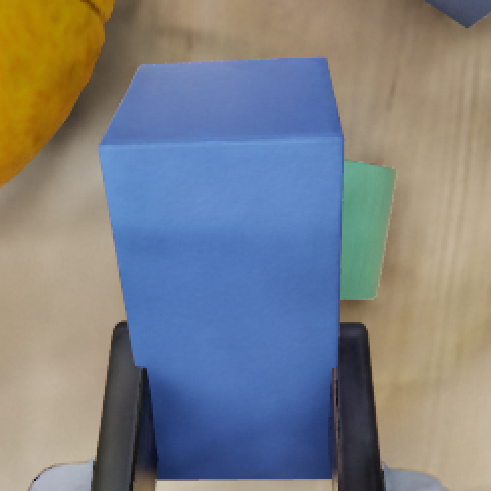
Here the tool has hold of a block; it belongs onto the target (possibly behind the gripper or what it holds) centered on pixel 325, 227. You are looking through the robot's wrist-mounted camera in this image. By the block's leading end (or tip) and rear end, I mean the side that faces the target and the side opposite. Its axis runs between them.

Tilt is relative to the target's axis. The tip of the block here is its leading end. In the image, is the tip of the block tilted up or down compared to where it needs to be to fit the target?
up
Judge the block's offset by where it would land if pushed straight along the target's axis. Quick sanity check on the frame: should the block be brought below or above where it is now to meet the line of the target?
Below
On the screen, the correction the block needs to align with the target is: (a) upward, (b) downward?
(b) downward
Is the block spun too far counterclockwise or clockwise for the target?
Counterclockwise
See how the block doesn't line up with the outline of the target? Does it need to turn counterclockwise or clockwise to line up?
clockwise
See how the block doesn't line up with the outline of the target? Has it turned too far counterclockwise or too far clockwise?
counterclockwise
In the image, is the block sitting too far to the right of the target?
No
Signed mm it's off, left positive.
21.0 mm
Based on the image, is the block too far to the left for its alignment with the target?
Yes
